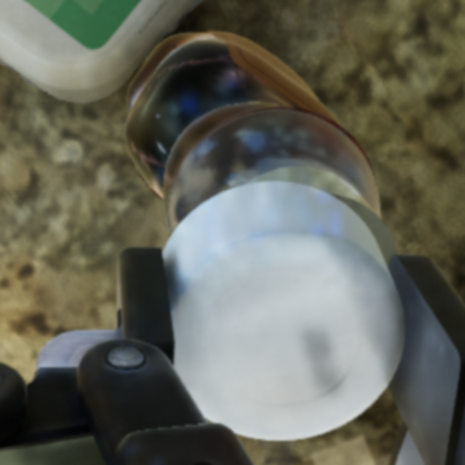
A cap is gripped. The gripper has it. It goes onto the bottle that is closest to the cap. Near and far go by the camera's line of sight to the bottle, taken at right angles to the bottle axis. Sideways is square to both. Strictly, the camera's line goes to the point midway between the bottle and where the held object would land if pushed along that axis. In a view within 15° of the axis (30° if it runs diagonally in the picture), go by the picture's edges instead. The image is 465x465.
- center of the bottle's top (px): x=310, y=277
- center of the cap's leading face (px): x=269, y=287
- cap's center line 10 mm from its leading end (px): x=276, y=314
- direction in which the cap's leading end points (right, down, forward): [0.03, -0.31, 0.95]
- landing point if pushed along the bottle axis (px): x=252, y=252
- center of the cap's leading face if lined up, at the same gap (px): x=331, y=313
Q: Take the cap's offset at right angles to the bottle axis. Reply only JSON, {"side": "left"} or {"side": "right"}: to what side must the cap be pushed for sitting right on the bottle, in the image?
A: {"side": "right"}
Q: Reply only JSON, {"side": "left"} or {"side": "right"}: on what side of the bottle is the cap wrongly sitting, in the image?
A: {"side": "left"}
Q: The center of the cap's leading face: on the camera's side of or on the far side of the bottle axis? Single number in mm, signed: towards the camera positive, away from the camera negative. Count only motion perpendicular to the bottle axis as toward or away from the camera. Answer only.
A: 10
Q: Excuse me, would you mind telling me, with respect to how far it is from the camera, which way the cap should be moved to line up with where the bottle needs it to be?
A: Farther from the camera
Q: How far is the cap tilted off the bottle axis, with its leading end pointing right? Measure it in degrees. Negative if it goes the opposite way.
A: 4
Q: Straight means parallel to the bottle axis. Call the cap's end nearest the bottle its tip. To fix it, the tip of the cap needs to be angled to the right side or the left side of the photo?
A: It needs to be angled to the left side.
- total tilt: 5 degrees
